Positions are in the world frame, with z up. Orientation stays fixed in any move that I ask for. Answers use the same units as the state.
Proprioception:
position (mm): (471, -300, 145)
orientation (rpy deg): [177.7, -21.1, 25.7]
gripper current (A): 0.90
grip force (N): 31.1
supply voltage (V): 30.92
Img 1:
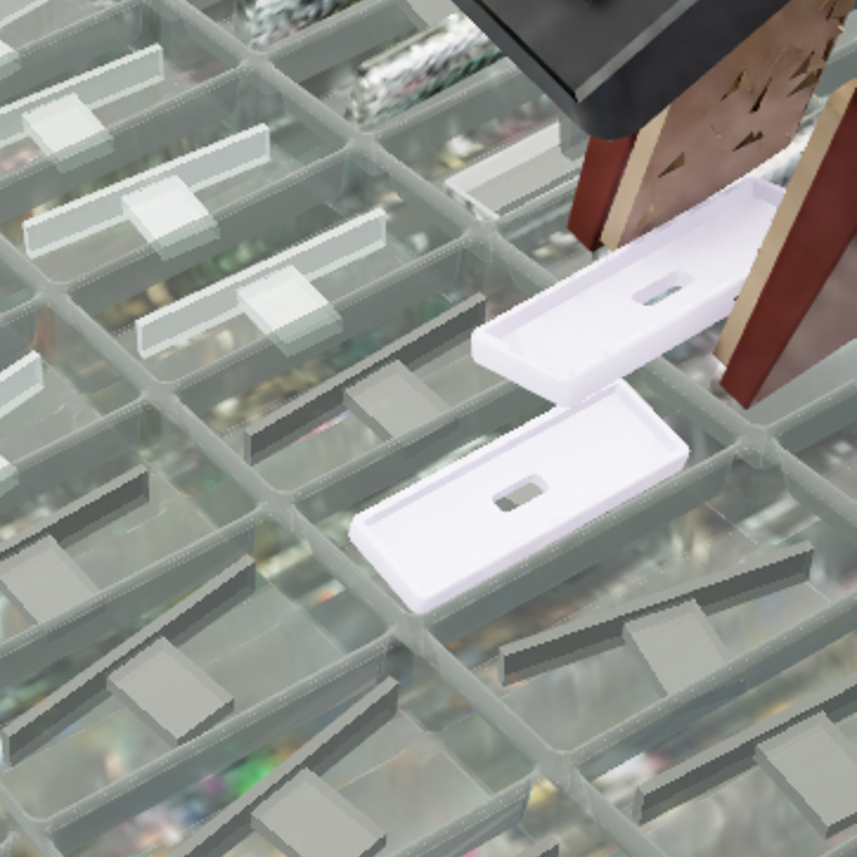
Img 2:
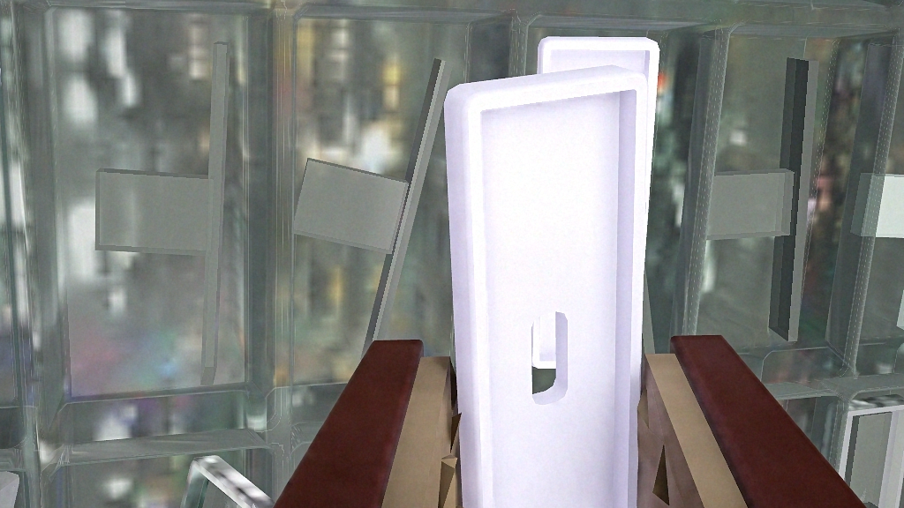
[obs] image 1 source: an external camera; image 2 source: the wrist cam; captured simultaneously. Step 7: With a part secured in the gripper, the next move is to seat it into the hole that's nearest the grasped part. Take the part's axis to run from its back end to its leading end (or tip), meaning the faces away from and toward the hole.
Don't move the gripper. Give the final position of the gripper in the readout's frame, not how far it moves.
(471, -300, 145)
